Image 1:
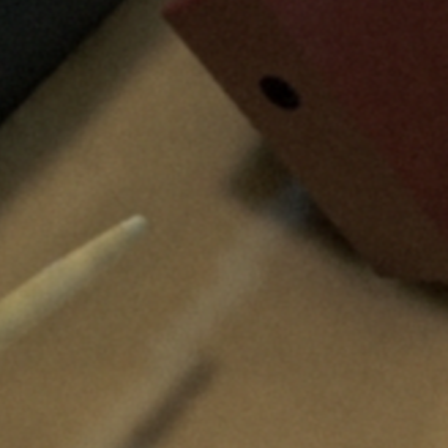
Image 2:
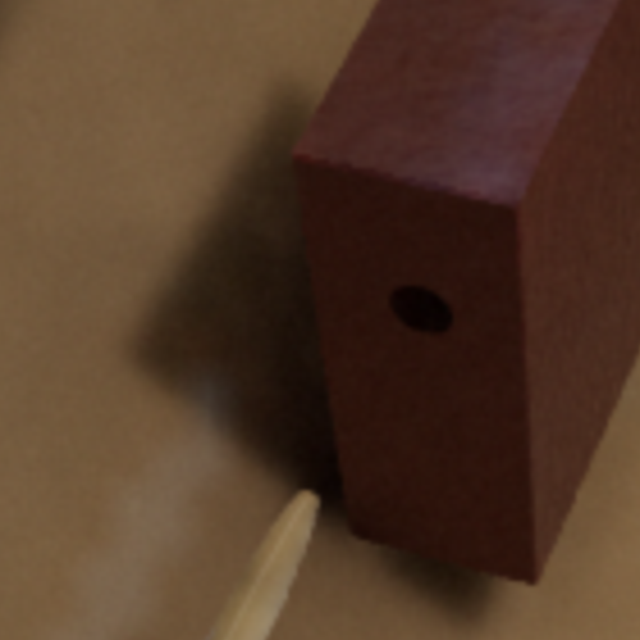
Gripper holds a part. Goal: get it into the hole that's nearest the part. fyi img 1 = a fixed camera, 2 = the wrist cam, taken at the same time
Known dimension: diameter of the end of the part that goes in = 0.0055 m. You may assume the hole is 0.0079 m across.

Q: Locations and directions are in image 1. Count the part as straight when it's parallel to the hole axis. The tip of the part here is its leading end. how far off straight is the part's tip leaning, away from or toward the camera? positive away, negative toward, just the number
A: +12°
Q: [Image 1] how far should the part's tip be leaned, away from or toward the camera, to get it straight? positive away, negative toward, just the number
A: -12°
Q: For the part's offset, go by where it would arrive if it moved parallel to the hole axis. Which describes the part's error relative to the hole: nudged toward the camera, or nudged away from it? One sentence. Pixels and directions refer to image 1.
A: It's nudged toward the camera.
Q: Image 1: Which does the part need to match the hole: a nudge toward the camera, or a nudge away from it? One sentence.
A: It needs a nudge away from the camera.
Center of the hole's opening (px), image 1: [279, 93]
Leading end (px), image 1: [143, 220]
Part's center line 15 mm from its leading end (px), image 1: [68, 276]
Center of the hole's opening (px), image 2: [421, 309]
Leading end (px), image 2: [309, 496]
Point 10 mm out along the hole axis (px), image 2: [389, 372]
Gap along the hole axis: 32.4 mm
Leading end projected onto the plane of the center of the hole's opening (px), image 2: [417, 285]
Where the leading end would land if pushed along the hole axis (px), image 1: [264, 75]
